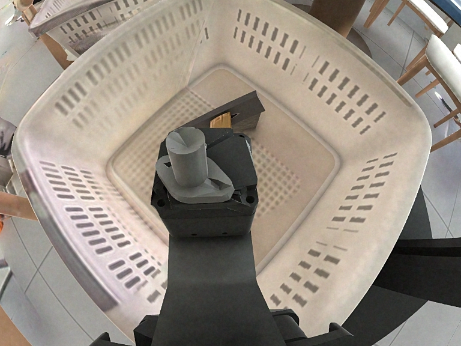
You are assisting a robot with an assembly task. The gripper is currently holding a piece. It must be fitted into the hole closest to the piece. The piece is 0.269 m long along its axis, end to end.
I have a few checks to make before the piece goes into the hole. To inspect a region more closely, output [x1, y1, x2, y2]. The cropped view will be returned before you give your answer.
[160, 70, 260, 170]
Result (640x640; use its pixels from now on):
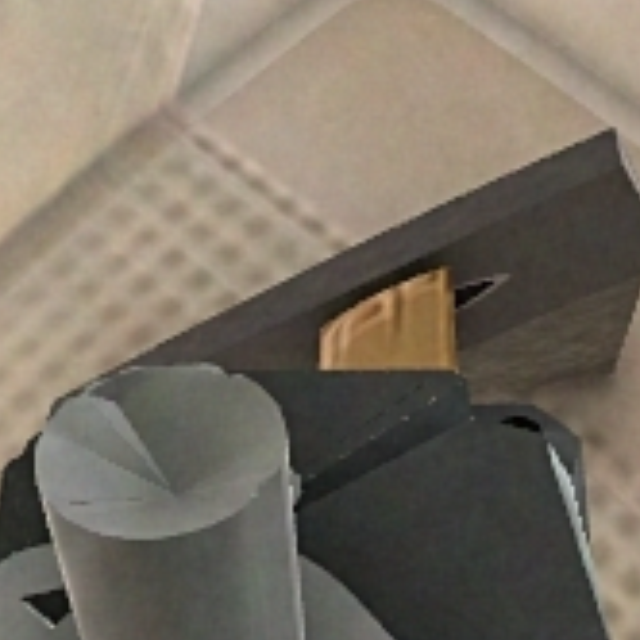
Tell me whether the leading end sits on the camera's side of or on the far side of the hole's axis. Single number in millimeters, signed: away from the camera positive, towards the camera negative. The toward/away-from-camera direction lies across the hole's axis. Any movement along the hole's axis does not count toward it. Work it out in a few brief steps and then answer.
Leading end at (385, 296), hole at (427, 310)
Gap along the axis ≈ 2.9 mm
Pushed straight in, it lands at (385, 289)
Its miss has a component of 21.3 px towards the camera
Scale that way ≈ 3.54 px/mm
Offset = 21.3 / 3.54 = 6.0 mm
So: -6.0
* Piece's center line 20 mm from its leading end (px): (384, 352)
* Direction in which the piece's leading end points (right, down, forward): [-0.03, -0.77, 0.64]
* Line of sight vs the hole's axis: 38 deg
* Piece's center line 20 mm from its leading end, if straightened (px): (383, 355)
